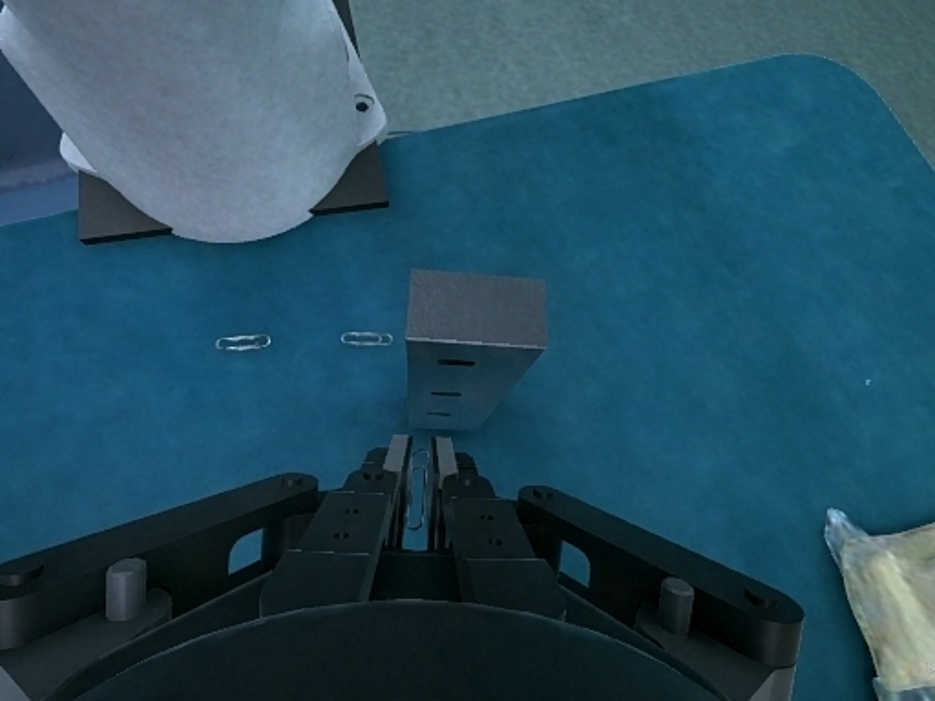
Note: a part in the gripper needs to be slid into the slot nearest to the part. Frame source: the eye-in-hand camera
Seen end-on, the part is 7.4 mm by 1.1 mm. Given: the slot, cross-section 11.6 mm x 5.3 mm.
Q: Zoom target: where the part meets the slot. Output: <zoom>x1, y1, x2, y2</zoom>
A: <zoom>320, 360, 510, 550</zoom>
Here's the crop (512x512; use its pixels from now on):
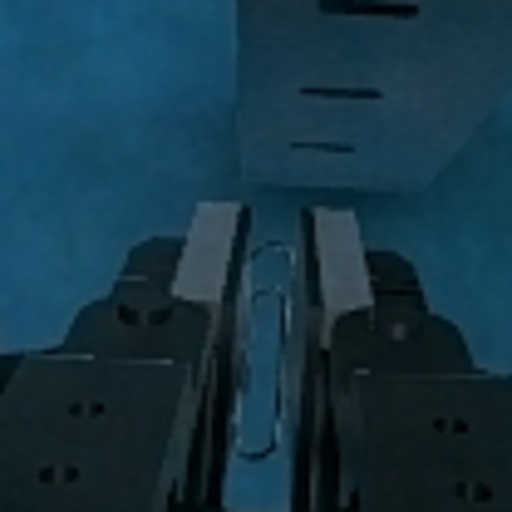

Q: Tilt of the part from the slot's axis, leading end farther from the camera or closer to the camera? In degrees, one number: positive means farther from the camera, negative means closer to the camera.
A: 15

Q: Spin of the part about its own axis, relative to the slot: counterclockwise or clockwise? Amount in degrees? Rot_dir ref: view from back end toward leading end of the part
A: Hard to tell from this view: somewhere between 6 deg clockwise and 35 deg counterclockwise. A closer look or another angle would help.

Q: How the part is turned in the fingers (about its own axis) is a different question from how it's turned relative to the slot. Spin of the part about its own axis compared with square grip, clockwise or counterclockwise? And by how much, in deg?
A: Unclear from this view: probably between 17 deg clockwise and 25 deg counterclockwise. A closer look or another angle would help.

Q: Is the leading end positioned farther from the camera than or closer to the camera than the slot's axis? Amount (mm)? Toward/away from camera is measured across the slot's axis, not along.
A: Unclear from this view: somewhere between 11.0 mm closer and 2.0 mm farther. A closer look or another angle would help.

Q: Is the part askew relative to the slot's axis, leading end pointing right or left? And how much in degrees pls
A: 0 deg
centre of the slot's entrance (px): [340, 93]
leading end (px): [272, 242]
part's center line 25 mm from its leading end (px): [259, 436]
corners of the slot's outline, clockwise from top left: [299, 86], [384, 91], [380, 99], [297, 94]
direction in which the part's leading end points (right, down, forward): [0.01, -0.84, 0.54]
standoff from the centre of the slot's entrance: 20.7 mm
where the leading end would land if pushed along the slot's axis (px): [282, 89]
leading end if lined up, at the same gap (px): [333, 244]
